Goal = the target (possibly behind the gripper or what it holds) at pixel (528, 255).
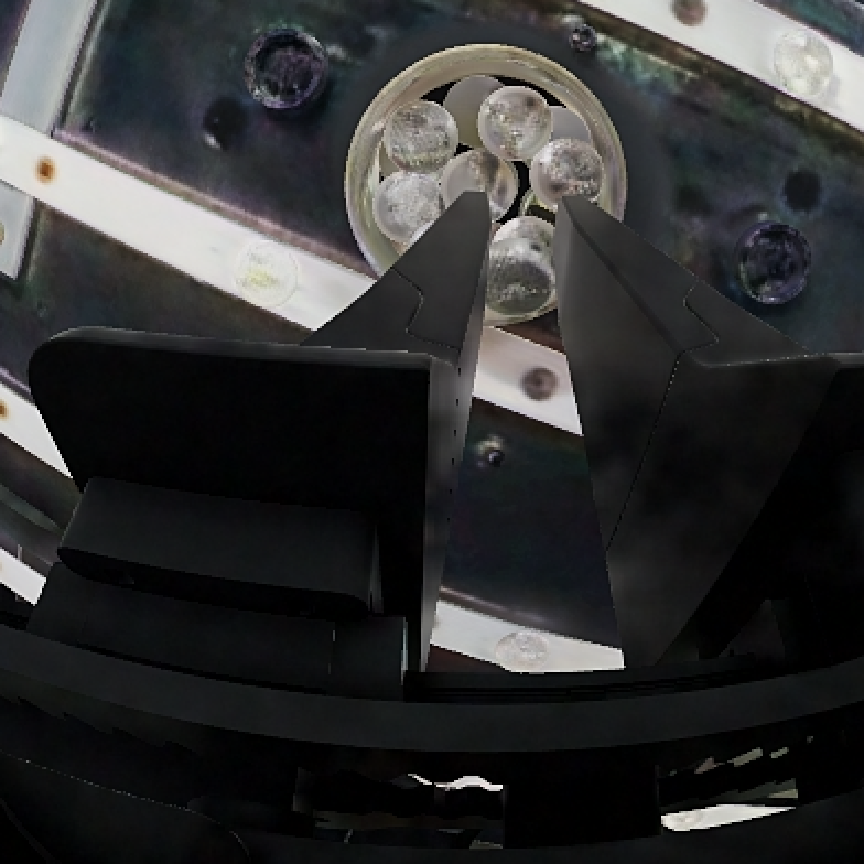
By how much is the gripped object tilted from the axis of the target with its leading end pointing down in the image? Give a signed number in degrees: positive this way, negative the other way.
-20
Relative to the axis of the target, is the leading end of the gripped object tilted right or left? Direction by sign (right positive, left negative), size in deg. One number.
-3
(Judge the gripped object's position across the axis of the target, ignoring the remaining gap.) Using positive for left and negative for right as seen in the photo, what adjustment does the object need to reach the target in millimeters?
-2.9 mm
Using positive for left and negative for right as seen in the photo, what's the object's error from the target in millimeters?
+2.9 mm
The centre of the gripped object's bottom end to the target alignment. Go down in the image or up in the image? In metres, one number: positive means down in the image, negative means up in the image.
-0.0006
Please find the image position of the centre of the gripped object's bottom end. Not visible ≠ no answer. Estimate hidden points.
(514, 275)
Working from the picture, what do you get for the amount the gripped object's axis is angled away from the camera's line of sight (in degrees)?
30°
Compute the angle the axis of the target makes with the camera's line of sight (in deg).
9°
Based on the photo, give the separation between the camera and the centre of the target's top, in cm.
13.9 cm
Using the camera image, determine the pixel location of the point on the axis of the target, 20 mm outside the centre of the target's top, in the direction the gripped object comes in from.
(531, 272)
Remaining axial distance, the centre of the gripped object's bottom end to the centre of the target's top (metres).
Unclear when looking along the axis: roughly 0.0110 to 0.0260 m. A side view would settle it.
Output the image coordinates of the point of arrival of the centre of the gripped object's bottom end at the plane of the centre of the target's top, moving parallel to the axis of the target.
(513, 258)
